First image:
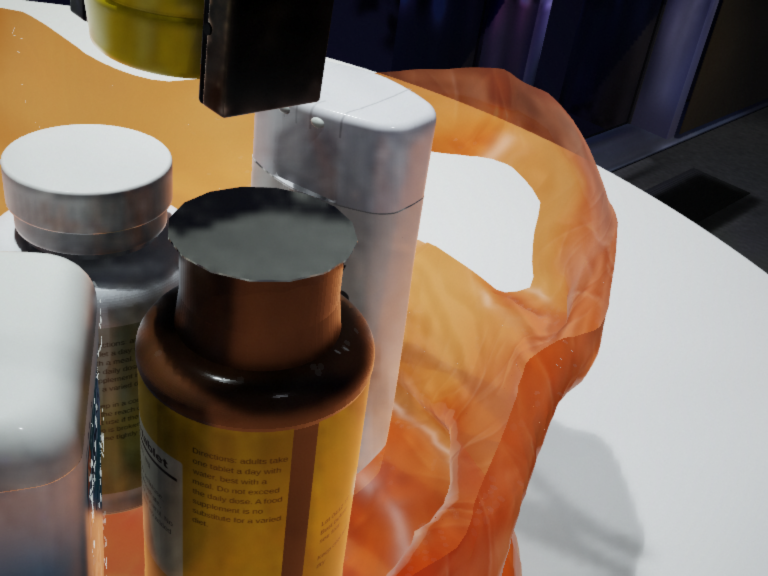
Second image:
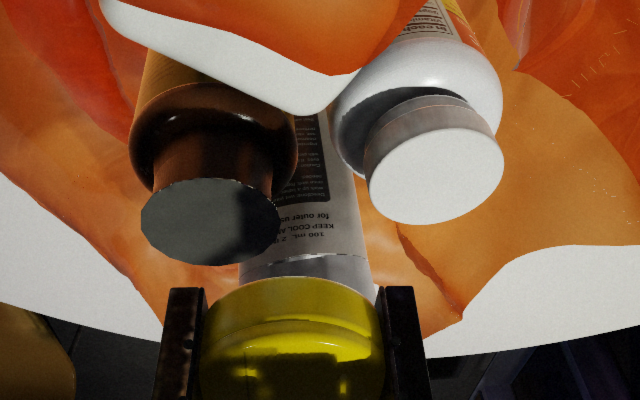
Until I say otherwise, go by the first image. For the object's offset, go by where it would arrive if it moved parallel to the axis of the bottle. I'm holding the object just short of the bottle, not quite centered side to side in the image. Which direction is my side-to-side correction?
Rightward.
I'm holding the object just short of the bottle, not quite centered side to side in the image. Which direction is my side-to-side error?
Leftward.
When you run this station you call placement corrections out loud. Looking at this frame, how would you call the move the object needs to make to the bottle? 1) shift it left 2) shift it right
2
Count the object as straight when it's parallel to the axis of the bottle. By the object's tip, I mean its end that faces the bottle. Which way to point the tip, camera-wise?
Toward the camera.
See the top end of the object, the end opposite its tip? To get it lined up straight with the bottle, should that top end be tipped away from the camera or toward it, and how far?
Away from the camera, 5 degrees.
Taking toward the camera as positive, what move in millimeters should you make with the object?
14.5 mm
